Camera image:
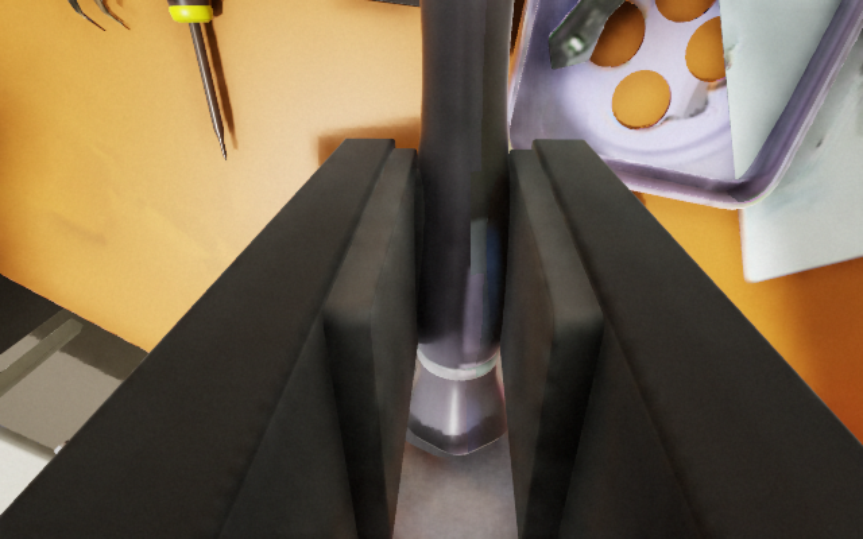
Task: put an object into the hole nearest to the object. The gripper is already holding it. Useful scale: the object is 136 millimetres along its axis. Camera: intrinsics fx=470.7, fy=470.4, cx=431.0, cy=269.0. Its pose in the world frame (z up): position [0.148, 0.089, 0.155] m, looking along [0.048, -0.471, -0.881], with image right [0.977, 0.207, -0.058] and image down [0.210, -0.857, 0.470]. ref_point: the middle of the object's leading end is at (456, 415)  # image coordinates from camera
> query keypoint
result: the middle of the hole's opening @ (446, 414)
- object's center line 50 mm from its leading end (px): (463, 122)
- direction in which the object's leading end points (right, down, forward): [0.01, 0.85, 0.53]
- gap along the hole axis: 5.4 mm
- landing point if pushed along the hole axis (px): (456, 438)
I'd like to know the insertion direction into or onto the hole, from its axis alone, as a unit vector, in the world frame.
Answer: [0.21, -0.98, 0.00]
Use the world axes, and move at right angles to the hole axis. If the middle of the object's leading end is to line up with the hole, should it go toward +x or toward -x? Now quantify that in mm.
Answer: -x, 1.9 mm
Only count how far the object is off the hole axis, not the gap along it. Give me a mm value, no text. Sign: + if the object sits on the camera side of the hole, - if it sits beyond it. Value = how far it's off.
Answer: 5.6
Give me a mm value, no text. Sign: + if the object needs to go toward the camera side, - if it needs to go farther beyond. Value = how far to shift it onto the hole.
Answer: -5.6
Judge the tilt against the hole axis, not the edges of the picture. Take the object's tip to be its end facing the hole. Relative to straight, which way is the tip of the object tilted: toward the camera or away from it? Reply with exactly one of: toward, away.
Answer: away
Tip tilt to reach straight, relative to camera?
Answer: 4° toward the camera.
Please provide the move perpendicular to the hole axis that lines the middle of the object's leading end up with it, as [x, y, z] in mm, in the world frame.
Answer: [-1.9, -0.4, -5.6]
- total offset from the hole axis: 5.9 mm
